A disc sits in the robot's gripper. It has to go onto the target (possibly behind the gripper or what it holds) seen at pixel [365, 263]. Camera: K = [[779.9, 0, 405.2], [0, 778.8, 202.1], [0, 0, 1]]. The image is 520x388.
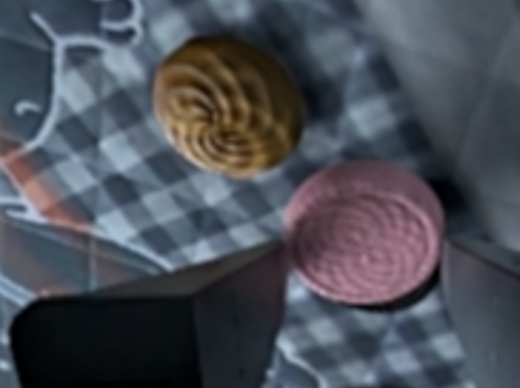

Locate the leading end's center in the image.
(363, 222)

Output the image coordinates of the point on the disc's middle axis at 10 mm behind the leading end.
(364, 247)

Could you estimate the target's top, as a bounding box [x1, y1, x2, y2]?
[295, 204, 438, 316]

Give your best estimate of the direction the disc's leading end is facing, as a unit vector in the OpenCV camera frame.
[-0.06, -0.60, 0.80]

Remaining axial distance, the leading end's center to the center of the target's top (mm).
8 mm

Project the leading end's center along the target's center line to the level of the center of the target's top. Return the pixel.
(370, 204)

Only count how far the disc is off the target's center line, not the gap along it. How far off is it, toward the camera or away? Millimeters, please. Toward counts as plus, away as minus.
+20 mm

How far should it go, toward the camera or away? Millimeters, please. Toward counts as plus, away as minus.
-20 mm

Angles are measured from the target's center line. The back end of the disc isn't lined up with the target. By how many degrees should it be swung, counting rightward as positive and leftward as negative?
-13.9°

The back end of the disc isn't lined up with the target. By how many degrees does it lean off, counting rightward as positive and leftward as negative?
+13.9°
